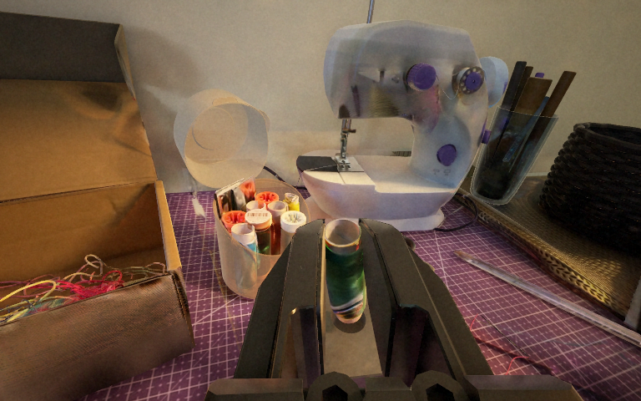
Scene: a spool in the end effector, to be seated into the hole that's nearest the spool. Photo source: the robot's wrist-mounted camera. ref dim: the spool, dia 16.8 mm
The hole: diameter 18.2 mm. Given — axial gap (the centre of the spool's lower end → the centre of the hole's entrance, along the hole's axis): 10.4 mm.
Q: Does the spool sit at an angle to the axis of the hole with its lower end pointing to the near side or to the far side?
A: far side

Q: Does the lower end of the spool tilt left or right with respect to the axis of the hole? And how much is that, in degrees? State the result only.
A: 8° right

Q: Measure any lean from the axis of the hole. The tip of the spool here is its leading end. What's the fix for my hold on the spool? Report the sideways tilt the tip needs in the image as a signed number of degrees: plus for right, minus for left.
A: -8°

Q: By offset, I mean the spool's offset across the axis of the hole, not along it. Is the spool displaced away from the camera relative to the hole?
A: No

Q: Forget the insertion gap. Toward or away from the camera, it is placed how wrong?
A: Too much toward the camera
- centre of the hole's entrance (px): (348, 317)
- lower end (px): (348, 310)
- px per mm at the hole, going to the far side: 1.6
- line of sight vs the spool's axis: 27°
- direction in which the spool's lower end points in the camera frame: [0.11, 0.75, 0.65]
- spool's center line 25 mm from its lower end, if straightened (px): (356, 272)
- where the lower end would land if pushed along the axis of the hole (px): (345, 323)
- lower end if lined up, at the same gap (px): (351, 303)
